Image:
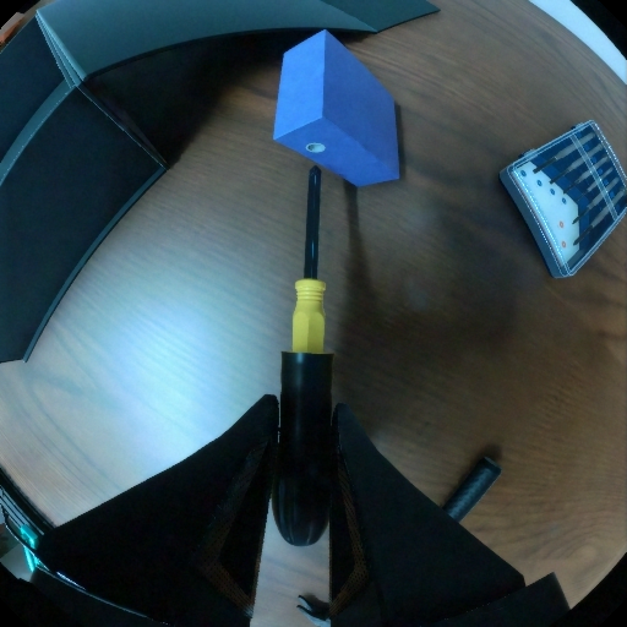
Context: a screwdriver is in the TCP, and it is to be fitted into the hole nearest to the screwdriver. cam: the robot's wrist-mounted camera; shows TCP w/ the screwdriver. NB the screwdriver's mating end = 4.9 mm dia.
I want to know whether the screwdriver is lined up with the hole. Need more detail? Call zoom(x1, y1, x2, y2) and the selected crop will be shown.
zoom(240, 120, 370, 250)
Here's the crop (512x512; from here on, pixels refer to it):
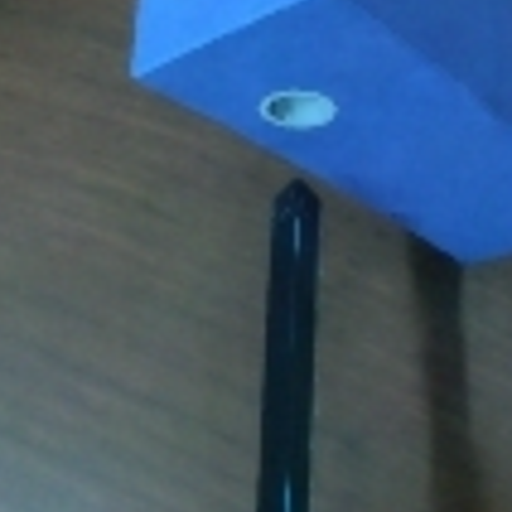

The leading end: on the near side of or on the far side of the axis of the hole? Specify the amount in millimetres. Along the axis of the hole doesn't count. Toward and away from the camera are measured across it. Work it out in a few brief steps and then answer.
Leading end at (297,181), hole at (297,109)
Gap along the axis ≈ 4.9 mm
Pushed straight in, it lands at (299,139)
Its miss has a component of 29.6 px to the far side
Scale that way ≈ 4.84 px/mm
Offset = 29.6 / 4.84 = 6.1 mm
So: Far side, 6.1 mm

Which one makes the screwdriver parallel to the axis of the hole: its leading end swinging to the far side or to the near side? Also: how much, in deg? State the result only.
Near side, 8°
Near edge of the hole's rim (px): (298,94)
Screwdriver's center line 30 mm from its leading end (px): (286,454)
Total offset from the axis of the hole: 6.1 mm
